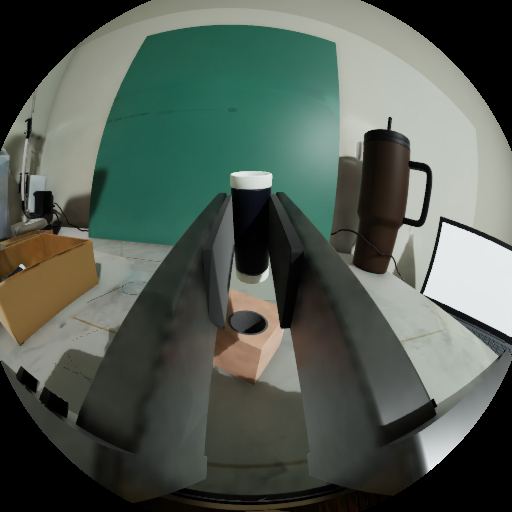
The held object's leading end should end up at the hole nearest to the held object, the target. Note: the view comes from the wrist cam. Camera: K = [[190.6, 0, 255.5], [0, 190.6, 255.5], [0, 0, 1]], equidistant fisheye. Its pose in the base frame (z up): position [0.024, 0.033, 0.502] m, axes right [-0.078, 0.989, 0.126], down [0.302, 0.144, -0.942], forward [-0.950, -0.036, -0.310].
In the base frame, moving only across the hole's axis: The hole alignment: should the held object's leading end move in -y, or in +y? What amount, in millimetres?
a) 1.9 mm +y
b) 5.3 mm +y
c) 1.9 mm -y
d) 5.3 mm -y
a
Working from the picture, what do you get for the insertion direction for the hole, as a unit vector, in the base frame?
[0.00, 0.00, -1.00]
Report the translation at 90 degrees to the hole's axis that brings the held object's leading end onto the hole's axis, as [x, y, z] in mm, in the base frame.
[13.8, 1.9, 0.0]
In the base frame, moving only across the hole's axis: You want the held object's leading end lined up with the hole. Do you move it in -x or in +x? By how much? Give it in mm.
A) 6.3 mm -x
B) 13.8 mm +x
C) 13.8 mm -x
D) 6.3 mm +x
B
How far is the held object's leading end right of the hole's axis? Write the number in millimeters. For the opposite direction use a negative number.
-1.4
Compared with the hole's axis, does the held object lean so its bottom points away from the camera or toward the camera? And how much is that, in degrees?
14 degrees away
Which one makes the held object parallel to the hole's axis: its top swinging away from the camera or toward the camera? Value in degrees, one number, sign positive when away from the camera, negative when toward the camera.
+14
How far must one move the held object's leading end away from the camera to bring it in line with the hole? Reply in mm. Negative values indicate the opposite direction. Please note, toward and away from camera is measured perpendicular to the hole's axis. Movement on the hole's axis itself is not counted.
-13.8
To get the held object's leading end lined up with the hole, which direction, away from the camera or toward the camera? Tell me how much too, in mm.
13.8 mm toward
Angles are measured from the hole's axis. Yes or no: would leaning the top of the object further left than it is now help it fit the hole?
no
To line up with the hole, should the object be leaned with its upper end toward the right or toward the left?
Its upper end should be leaned toward the right.
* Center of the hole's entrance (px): (248, 321)
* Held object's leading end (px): (252, 273)
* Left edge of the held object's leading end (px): (236, 273)
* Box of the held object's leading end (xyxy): [235, 264, 268, 284]
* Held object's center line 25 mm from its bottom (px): (251, 235)
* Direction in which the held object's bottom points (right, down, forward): [0.00, 0.85, 0.53]
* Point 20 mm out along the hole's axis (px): (252, 292)
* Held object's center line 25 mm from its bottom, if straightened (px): (257, 232)
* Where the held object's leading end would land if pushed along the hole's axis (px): (247, 308)
